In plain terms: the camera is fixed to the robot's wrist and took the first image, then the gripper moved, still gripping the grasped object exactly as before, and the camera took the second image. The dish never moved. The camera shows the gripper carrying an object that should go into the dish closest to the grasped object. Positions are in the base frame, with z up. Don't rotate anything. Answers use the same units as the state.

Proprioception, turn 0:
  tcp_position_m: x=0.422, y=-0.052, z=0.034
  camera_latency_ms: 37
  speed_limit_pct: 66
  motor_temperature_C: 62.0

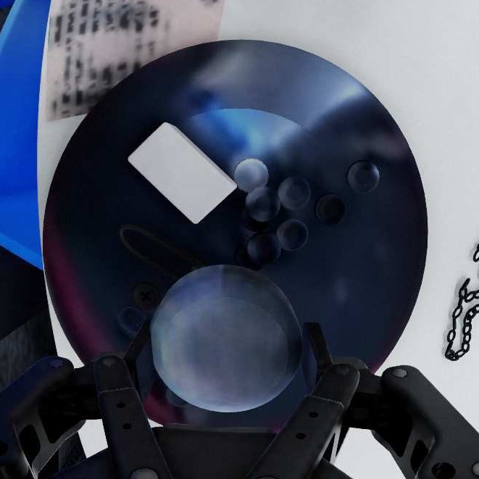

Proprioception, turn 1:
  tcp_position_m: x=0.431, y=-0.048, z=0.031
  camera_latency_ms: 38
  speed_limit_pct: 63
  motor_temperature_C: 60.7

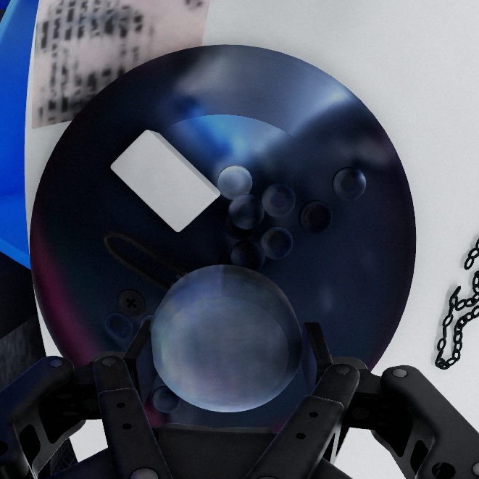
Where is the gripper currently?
x=0.431, y=-0.048, z=0.031

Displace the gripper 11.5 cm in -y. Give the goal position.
x=0.431, y=-0.163, z=0.031

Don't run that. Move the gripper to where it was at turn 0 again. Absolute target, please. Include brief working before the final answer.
Now at x=0.431, y=-0.048, z=0.031
Move by x=-0.009, y=-0.004, z=0.003
x: 0.431 - 0.009 = 0.422
y: -0.048 - 0.004 = -0.052
z: 0.031 + 0.003 = 0.034
Answer: x=0.422, y=-0.052, z=0.034
